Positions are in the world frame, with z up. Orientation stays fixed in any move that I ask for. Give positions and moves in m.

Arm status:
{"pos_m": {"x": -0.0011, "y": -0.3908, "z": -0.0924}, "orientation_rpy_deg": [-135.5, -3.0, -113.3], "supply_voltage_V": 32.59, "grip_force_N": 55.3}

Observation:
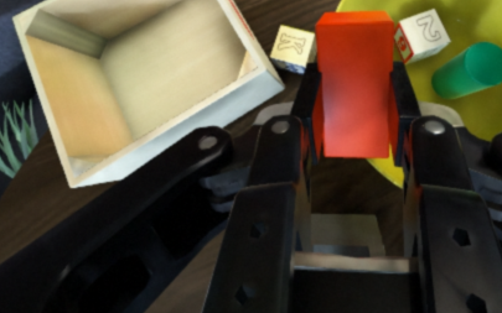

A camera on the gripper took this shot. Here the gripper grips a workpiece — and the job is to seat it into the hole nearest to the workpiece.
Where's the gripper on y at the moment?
-0.3908
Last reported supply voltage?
32.59 V
